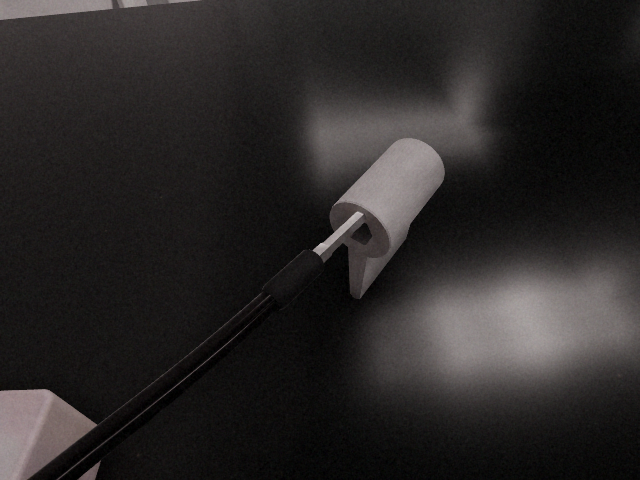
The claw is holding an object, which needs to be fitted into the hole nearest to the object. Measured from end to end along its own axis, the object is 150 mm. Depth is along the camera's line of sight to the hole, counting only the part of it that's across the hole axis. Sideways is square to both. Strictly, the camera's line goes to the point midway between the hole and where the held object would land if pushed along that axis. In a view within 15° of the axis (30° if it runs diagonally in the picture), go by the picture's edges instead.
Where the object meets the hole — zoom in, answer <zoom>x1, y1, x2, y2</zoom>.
<zoom>220, 120, 420, 320</zoom>
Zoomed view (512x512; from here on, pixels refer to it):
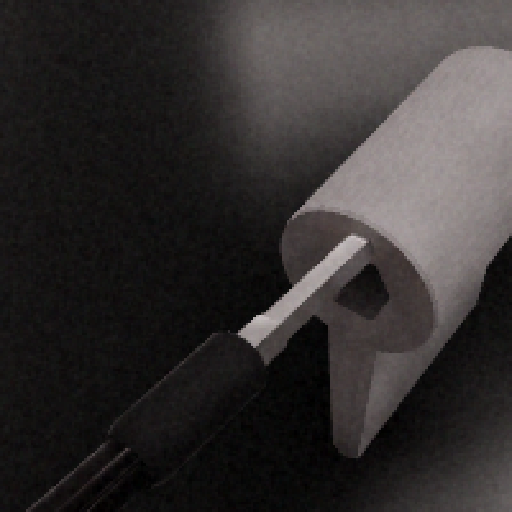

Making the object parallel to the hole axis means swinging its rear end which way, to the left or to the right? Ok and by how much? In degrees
Right, 5.2°

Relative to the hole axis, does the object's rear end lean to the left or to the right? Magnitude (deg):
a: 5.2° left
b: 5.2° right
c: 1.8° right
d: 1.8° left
a

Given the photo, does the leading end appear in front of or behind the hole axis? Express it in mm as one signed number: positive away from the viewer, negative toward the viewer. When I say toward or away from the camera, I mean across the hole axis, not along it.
-7.5

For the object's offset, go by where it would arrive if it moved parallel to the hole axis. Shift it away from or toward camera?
Away

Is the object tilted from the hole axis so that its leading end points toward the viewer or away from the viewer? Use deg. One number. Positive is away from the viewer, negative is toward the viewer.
1.0

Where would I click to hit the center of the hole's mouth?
(354, 284)

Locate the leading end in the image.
(364, 244)

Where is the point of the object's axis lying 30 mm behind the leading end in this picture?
(169, 418)

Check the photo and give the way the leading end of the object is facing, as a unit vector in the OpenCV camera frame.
[0.64, -0.56, 0.52]

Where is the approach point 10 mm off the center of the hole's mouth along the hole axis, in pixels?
(304, 342)

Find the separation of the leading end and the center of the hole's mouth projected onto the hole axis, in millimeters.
0.5 mm

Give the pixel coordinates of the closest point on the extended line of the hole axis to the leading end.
(352, 287)

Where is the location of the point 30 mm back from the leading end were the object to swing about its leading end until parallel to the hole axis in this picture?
(189, 440)

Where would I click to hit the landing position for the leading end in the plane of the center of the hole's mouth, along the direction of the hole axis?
(366, 241)
